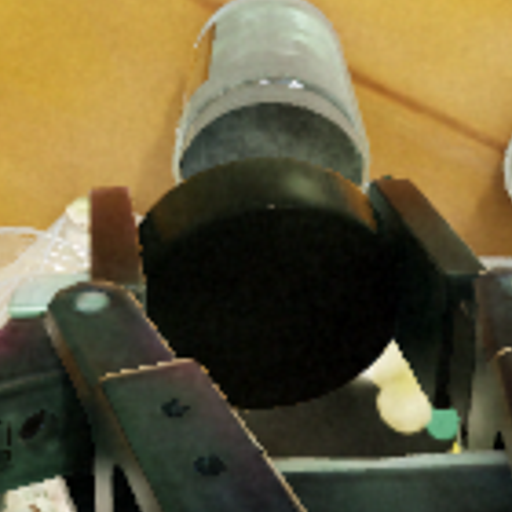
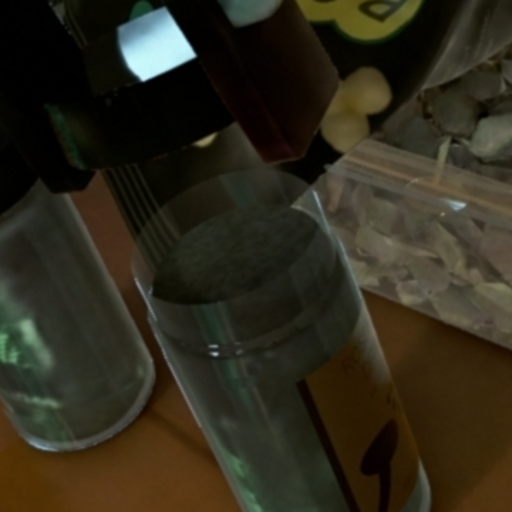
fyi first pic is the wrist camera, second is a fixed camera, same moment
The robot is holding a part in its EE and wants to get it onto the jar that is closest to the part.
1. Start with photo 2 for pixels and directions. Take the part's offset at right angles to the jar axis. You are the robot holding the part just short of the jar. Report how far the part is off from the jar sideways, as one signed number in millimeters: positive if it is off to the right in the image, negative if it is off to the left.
+1 mm

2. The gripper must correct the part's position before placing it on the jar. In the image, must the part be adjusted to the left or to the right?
To the left

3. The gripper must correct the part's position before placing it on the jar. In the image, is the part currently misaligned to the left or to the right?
To the right

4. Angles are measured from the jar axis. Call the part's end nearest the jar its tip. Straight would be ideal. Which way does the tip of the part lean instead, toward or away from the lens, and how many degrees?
Toward the lens, 14.9°

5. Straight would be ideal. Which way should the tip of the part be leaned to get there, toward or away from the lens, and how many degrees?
Away from the lens, 14.9°

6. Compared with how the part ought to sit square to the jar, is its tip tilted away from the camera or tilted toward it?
Toward it

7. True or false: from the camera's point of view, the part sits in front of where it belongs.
True

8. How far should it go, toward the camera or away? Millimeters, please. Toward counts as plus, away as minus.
-3 mm

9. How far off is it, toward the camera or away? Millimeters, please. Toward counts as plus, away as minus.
+3 mm
